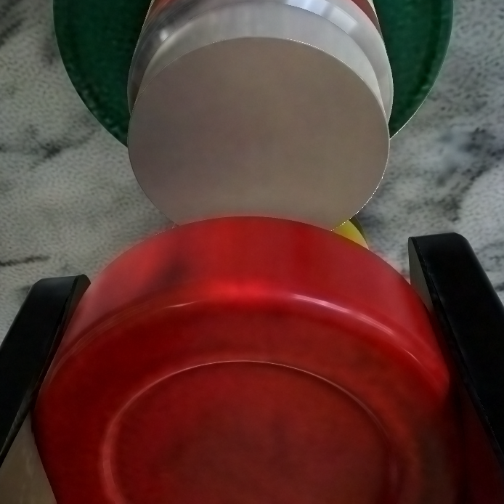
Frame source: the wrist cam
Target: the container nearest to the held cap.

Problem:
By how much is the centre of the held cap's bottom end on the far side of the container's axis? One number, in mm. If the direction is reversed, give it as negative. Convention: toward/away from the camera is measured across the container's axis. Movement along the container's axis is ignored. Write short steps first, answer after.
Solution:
Leading end at [250, 377], container at [256, 154]
Gap along the axis ≈ 33.8 mm
Pushed straight on, it lands at [256, 192]
Its miss has a component of 37.8 px away from the camera
Scale that way ≈ 5.1 px/mm
Offset = 37.8 / 5.1 = 7.4 mm
Final answer: 7.4

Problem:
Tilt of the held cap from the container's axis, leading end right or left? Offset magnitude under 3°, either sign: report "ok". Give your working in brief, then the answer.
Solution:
Leading end at [250, 377]
10 mm back along its center line: [248, 448]
If it were straight, that would be at [247, 460]
The difference has a component of 0.3 px right
At about 9.66 px/mm, that's 0.3 / 9.66 = 0.0 mm
Its tail end leans asin(0.0 / 10) = 0° that way
Final answer: ok

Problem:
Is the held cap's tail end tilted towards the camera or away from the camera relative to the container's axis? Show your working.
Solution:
If it were straight, the held cap would be seen about 54° from end-on
It's seen about 43° from end-on
Its tail end leans 54 - 43 = 11° towards the camera, so its leading end points away from the camera
Final answer: Towards

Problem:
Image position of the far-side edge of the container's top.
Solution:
[253, 250]

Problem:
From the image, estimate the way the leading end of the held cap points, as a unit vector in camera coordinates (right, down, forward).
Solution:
[0.07, -0.40, 0.91]

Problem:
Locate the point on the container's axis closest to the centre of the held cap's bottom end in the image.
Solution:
[250, 335]
